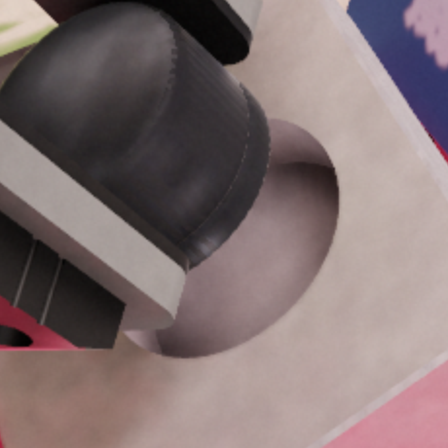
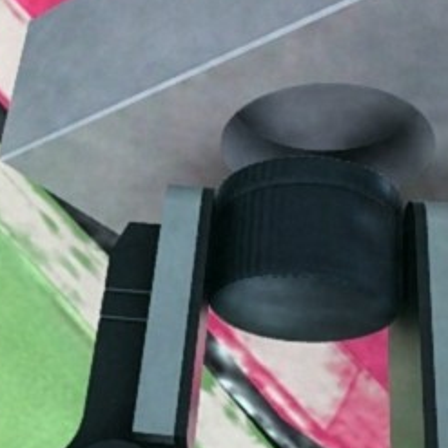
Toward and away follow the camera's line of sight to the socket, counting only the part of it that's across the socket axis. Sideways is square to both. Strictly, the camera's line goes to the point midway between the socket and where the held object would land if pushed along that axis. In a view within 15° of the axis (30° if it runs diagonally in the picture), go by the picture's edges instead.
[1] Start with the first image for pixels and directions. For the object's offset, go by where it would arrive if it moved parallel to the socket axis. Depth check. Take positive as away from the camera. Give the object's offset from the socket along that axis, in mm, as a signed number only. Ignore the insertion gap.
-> +3
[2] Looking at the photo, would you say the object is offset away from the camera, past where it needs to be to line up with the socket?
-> Yes
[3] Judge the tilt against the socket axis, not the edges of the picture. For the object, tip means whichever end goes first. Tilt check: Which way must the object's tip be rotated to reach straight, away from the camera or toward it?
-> The tip must be rotated 2.5° away from the camera.
